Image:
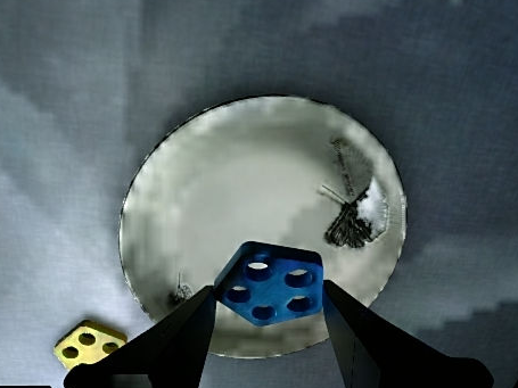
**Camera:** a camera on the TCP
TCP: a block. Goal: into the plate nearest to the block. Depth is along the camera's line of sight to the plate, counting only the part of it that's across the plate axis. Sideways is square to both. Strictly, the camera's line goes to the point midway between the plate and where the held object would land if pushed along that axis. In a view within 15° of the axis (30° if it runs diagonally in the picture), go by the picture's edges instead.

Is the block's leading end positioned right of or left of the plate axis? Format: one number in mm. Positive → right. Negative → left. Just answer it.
-4

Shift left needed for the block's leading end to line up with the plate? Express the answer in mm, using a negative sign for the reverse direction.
-4

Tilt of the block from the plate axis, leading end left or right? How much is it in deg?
Right, 14.5°

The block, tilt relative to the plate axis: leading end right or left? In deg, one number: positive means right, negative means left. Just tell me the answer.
14.5

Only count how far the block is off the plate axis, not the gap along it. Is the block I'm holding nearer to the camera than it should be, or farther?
It's nearer than it should be.

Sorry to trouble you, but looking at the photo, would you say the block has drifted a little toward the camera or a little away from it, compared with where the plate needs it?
toward

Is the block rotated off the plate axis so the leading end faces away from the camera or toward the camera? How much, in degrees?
Toward, 13.2°

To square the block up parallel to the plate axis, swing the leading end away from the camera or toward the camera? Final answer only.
Away
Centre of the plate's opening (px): (266,250)
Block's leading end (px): (270,280)
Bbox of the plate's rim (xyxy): [122, 100, 402, 356]
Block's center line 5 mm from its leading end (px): (270,288)
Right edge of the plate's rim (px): (401,197)
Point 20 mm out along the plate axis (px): (273,266)
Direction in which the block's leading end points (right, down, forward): [0.06, -0.69, 0.72]
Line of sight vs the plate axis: 29.2°
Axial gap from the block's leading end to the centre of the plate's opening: 51 mm
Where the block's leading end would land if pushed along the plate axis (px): (253,235)
